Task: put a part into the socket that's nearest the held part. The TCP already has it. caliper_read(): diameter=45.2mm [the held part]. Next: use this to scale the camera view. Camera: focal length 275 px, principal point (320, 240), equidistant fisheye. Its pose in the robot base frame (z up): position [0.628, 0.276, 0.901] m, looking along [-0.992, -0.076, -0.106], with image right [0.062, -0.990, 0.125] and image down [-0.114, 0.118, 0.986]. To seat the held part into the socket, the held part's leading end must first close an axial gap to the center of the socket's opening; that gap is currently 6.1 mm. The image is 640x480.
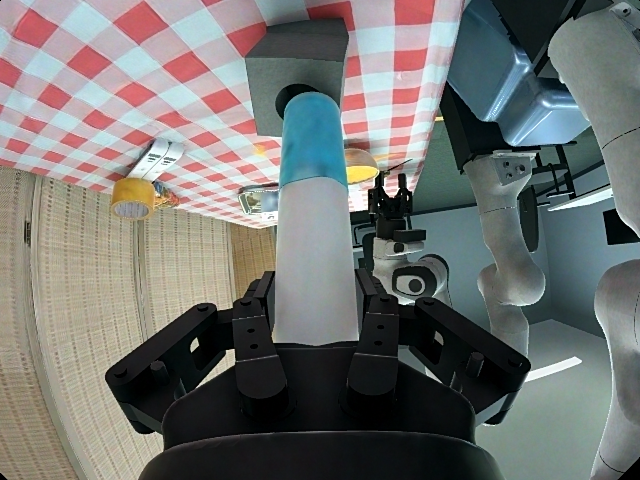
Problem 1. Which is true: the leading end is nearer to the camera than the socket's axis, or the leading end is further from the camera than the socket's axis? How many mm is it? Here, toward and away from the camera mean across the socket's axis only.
nearer, 3.0 mm

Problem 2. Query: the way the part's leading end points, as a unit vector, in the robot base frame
[-0.31, -0.11, -0.95]

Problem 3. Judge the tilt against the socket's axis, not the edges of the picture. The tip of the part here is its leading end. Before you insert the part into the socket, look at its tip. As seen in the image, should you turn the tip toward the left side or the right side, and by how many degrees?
The right side, 11 degrees

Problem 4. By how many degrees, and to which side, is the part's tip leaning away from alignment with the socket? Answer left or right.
11 degrees, left

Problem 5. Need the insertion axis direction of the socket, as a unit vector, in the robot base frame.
[-0.36, -0.29, -0.89]

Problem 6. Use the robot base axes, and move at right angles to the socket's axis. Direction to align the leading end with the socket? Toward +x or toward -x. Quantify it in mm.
-x, 1.3 mm

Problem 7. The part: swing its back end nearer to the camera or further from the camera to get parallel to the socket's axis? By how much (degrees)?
nearer, 1°

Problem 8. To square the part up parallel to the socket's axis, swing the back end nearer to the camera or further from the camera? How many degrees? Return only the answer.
nearer, 1°

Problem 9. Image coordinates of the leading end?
(311, 111)

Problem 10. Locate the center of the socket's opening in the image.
(301, 106)

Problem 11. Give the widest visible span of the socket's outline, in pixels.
54 px

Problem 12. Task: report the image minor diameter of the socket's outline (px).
43 px

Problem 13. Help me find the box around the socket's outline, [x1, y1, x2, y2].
[275, 83, 328, 127]

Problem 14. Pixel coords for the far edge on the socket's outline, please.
(295, 126)

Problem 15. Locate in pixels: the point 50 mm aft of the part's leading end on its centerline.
(312, 155)

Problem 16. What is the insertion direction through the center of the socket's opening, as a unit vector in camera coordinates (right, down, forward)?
[0.15, -0.87, 0.47]

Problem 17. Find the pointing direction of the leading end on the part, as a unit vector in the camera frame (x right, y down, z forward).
[-0.03, -0.91, 0.41]

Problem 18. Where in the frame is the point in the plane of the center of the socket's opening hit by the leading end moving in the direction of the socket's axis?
(313, 107)

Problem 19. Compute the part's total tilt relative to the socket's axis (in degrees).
11°

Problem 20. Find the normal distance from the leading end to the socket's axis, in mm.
10.0 mm
